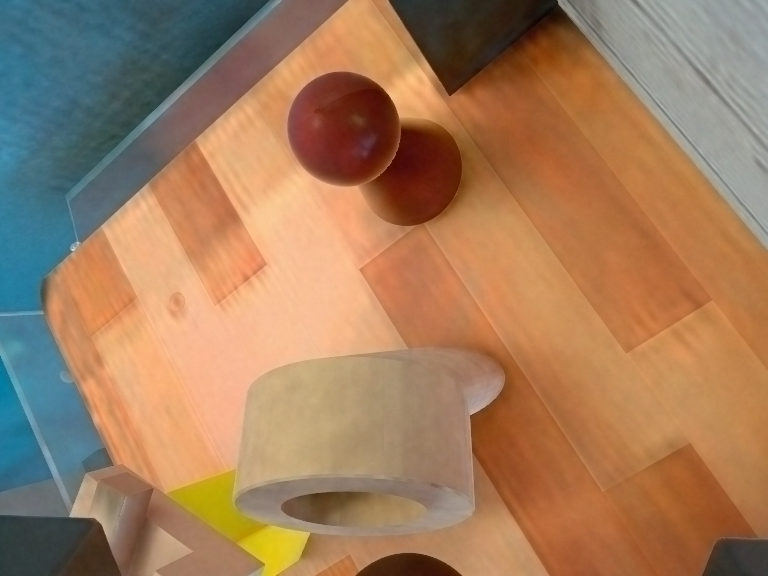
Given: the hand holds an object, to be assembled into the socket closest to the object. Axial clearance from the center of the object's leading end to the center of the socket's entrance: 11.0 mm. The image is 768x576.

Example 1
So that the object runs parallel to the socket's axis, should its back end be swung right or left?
Right
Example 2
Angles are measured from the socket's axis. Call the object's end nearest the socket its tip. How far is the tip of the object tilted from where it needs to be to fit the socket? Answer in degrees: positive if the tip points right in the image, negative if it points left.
+5°
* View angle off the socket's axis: 77 degrees
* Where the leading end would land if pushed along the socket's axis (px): (414, 507)
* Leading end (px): (415, 554)
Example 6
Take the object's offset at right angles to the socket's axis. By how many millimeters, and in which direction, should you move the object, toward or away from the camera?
5 mm away from the camera
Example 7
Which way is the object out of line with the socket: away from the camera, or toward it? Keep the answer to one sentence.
It is out of line toward the camera.
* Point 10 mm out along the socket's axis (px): (352, 553)
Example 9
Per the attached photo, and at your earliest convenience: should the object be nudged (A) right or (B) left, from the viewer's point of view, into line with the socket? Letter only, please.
B
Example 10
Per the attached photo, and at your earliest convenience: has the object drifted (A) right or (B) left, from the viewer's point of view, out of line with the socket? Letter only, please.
A
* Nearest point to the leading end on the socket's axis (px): (352, 557)
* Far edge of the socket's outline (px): (356, 527)
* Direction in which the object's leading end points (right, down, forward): [0.10, -0.84, 0.54]
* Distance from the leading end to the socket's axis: 16 mm
